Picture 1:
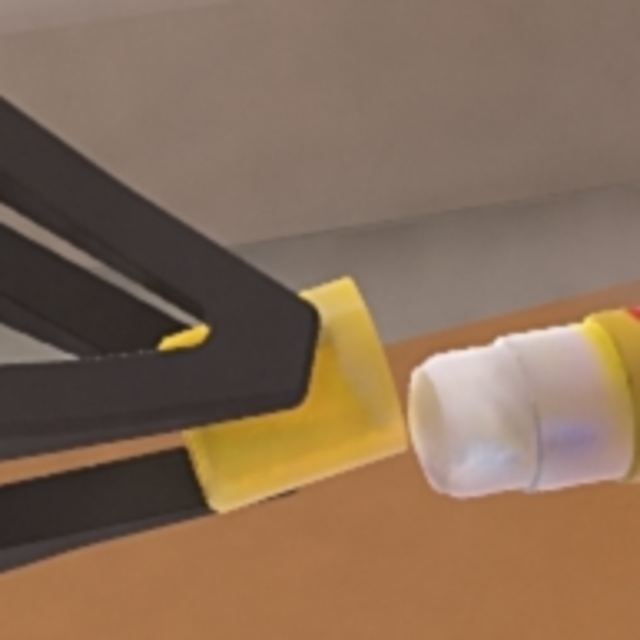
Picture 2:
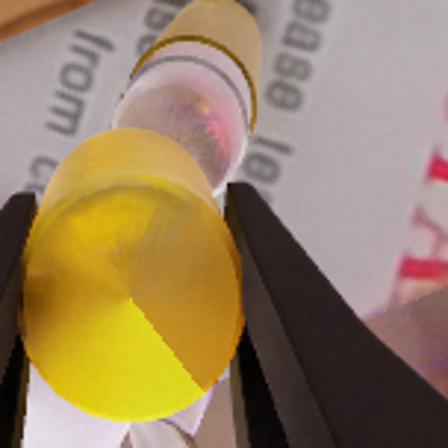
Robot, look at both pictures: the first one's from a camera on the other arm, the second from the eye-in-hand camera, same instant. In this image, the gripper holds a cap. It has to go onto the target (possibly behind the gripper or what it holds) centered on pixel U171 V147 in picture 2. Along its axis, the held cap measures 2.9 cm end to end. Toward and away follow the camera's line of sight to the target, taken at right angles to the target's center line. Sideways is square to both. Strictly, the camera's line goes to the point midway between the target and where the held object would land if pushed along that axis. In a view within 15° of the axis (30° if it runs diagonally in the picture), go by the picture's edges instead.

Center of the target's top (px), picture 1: [419, 431]
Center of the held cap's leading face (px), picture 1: [376, 363]
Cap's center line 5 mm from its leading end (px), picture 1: [343, 374]
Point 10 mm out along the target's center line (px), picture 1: [353, 443]
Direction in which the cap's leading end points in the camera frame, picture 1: [0.95, -0.30, 0.10]
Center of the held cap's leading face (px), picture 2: [128, 219]
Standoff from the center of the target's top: 5 mm
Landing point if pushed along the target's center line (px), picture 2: [134, 206]
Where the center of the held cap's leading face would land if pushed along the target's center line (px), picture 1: [409, 357]

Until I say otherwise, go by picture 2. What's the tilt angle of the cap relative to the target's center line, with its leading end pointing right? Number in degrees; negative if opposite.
-8

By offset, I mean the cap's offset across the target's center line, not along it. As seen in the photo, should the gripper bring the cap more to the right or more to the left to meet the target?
It should bring it more to the right.

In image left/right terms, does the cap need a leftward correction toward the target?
No

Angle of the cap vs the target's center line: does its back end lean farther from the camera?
No

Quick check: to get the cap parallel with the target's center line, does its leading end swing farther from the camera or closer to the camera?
Closer

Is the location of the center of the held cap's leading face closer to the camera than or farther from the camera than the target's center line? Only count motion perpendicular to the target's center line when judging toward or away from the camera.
Farther

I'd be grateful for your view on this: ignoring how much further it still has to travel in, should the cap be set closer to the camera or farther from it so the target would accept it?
closer
